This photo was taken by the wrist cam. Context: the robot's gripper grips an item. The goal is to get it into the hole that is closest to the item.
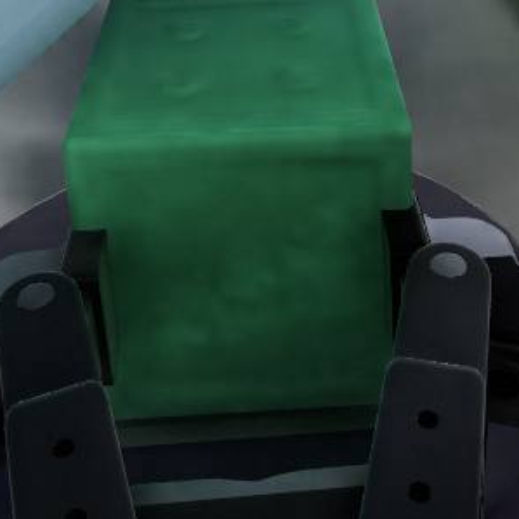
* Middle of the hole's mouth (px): [229, 309]
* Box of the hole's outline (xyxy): [59, 217, 387, 432]
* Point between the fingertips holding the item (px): [246, 167]
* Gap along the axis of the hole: 4.6 mm
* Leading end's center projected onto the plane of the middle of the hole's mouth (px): [257, 320]
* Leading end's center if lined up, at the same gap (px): [227, 288]
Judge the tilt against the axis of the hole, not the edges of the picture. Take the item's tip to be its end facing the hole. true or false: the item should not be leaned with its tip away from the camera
true
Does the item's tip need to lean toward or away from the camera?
It needs to lean toward the camera.
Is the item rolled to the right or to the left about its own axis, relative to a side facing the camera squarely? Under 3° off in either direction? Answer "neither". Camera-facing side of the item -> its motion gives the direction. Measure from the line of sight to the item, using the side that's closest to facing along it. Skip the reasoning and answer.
neither
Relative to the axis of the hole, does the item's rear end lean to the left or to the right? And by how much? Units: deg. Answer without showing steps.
Right, 1°
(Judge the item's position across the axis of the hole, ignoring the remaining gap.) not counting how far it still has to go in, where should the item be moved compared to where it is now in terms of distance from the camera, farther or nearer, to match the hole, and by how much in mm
farther, 4.2 mm
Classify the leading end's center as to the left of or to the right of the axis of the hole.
Right
